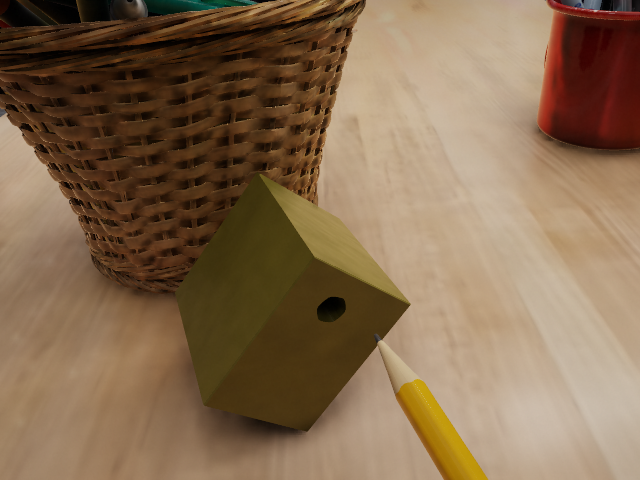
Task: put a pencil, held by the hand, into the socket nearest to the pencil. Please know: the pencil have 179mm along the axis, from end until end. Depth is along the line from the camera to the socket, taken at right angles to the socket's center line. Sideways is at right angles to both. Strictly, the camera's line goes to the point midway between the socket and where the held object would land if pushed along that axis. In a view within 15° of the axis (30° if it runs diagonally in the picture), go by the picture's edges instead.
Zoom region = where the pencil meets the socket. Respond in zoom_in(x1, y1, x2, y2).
zoom_in(230, 180, 490, 440)
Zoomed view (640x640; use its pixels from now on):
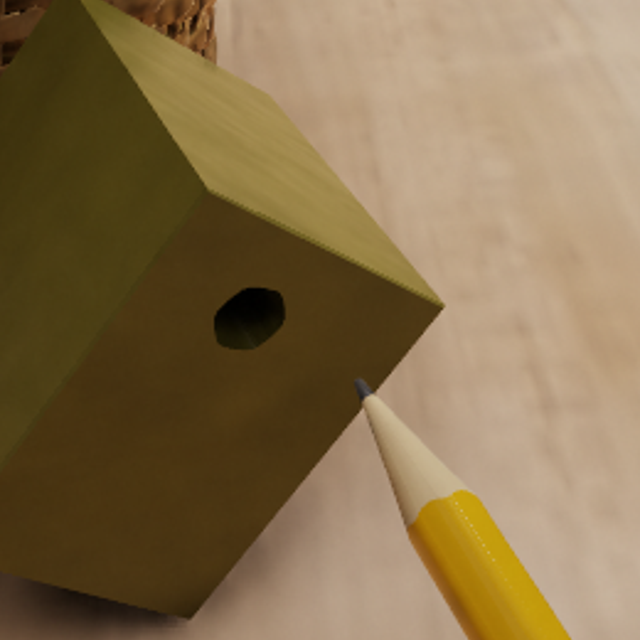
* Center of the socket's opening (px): [249, 319]
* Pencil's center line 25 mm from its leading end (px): [481, 578]
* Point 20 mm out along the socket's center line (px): [320, 432]
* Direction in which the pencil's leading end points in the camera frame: [-0.37, -0.59, 0.72]
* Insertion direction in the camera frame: [-0.35, -0.49, 0.80]
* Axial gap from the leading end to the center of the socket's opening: 20.6 mm
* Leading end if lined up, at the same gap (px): [323, 435]
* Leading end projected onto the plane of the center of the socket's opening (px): [277, 266]
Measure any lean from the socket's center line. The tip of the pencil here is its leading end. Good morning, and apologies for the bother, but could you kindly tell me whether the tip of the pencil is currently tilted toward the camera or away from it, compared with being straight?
Toward
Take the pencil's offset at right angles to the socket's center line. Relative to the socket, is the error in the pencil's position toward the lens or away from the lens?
Toward the lens
